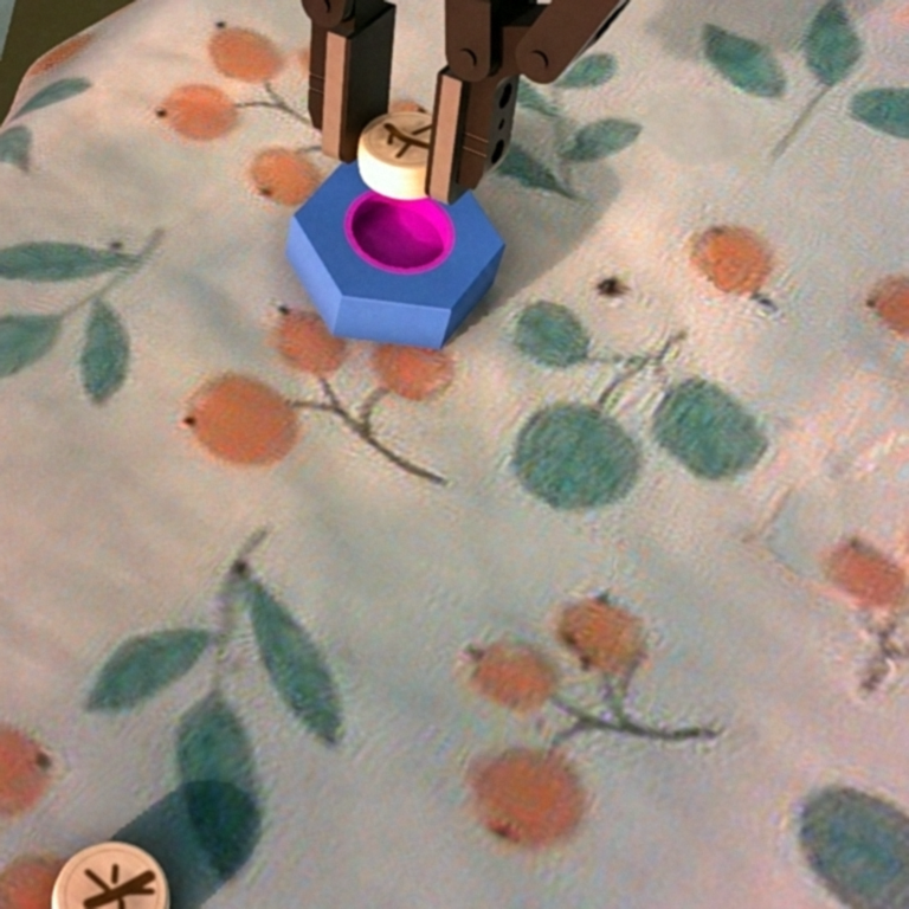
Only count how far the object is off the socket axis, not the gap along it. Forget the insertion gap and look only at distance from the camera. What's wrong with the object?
Too close to the camera.
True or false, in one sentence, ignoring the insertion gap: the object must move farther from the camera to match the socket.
True, it must move farther from the camera.
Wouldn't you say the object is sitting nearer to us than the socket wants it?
Yes
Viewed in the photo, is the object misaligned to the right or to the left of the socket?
Left
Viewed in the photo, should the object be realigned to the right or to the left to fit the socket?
Right
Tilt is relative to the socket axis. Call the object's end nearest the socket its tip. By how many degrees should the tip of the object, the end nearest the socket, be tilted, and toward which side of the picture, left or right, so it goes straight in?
9° to the left
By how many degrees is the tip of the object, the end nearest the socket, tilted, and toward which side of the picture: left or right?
9° to the right
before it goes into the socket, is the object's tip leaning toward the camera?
yes
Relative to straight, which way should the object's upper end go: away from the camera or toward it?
Its upper end should go toward the camera.
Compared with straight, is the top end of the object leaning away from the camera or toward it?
Away
